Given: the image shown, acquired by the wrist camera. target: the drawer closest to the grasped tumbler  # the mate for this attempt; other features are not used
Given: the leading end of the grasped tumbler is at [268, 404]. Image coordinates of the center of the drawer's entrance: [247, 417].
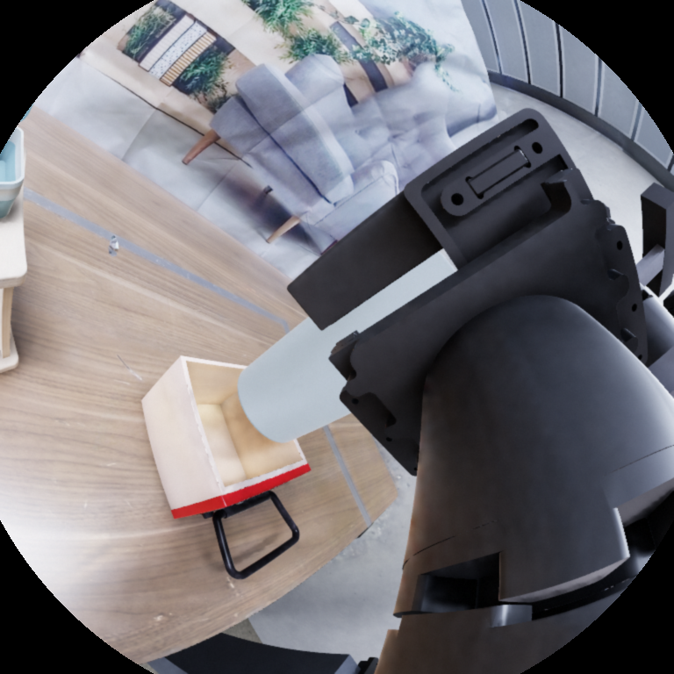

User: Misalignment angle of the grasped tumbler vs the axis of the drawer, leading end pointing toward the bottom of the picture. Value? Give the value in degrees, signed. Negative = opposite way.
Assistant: 0.0

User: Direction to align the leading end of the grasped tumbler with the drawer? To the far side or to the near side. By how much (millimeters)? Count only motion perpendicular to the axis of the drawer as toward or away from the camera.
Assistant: 5 mm to the near side

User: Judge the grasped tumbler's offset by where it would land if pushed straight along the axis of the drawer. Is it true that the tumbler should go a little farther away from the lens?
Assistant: No

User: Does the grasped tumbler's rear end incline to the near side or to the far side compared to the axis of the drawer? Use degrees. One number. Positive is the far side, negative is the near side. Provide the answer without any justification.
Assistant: 3.4
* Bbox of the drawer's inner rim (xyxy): [185, 359, 302, 487]
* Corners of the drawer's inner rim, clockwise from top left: [185, 359], [265, 371], [302, 460], [224, 487]
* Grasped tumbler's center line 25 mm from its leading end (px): [289, 391]
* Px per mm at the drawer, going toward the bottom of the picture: 1.1
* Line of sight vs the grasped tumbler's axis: 57.5 degrees
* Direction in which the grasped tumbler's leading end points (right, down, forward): [-0.81, 0.54, 0.21]
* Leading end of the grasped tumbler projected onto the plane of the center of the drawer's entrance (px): [250, 415]
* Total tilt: 3.4 degrees
